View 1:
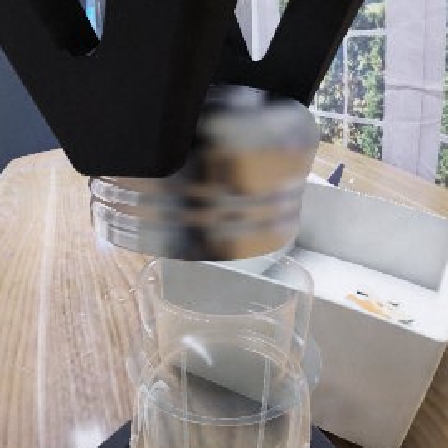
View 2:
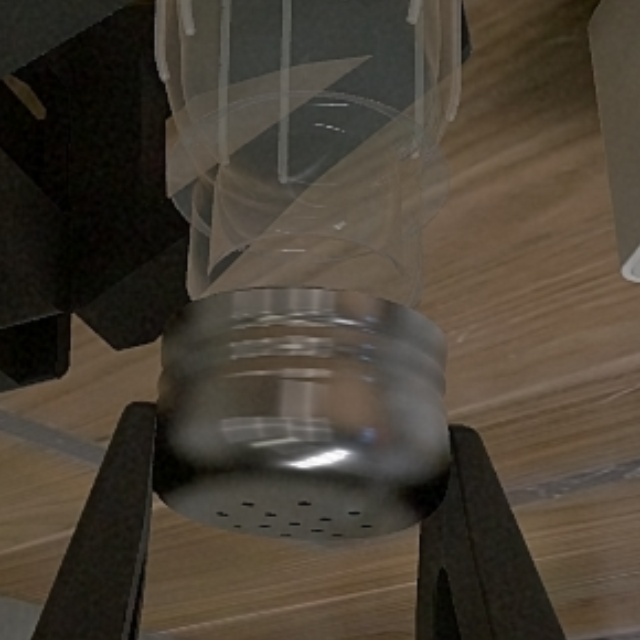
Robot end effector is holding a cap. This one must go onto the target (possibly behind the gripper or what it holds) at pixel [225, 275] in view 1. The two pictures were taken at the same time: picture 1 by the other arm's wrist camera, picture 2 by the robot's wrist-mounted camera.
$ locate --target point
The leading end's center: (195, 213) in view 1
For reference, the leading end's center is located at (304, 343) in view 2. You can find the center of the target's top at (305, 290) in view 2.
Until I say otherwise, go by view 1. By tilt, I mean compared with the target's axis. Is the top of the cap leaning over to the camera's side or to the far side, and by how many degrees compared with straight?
To the camera's side, 3.6 degrees.

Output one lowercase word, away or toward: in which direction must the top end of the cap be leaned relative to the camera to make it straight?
away

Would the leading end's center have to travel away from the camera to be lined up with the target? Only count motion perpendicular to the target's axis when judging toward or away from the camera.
No

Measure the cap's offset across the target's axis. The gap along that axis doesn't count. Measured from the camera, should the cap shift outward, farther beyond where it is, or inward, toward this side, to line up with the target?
Inward

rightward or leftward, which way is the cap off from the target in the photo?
leftward

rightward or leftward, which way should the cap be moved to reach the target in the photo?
rightward

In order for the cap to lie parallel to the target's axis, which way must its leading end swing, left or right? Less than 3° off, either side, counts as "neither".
Right

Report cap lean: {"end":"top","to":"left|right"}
{"end":"top","to":"right"}
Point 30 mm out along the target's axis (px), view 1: (228, 93)
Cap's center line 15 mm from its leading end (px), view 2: (297, 468)
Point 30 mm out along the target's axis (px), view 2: (299, 519)
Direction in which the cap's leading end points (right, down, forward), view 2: [0.06, -0.92, 0.39]
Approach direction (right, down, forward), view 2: [0.03, -0.88, 0.48]
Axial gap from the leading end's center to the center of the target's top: 10 mm
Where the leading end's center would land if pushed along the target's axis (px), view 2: (306, 267)
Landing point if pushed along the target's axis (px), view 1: (196, 269)
